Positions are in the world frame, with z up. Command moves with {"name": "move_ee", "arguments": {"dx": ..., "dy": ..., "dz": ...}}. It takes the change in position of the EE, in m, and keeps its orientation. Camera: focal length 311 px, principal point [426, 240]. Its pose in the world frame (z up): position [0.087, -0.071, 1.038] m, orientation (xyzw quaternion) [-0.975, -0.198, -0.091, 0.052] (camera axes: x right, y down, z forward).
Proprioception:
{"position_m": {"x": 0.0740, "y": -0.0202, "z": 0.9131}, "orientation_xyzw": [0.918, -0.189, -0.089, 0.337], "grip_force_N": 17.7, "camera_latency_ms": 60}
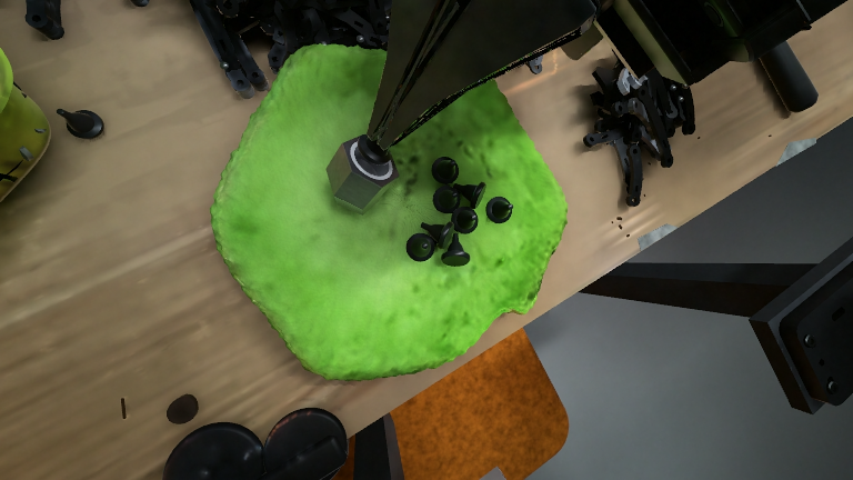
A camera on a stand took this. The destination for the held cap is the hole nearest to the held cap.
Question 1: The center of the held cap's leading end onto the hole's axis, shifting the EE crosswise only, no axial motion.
{"name": "move_ee", "arguments": {"dx": 0.0018, "dy": -0.0008, "dz": 0.0000}}
